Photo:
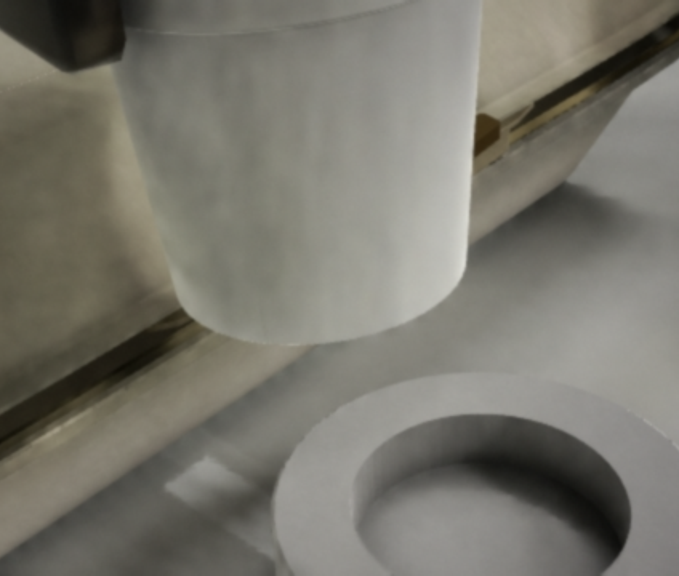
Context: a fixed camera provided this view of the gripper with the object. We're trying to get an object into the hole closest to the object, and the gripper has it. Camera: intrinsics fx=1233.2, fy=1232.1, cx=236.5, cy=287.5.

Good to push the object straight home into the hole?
Not yet. Swing the object's top 3° right and 4° toward the camera, pivoting on its leading end. Shift the object 21.8 mm right and 2.6 mm away from the camera. Then push it straight in.
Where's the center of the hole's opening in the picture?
[487, 500]
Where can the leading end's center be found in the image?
[319, 268]
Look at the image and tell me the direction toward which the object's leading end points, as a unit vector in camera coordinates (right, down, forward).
[0.13, 0.87, 0.47]
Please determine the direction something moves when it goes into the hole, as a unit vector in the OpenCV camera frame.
[0.09, 0.84, 0.54]
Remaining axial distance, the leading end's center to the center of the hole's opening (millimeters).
41.7 mm
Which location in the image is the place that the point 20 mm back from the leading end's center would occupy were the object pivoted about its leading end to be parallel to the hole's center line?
[310, 125]
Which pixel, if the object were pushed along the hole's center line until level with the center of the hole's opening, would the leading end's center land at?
[335, 512]
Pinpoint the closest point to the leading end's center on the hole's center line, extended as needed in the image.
[493, 254]
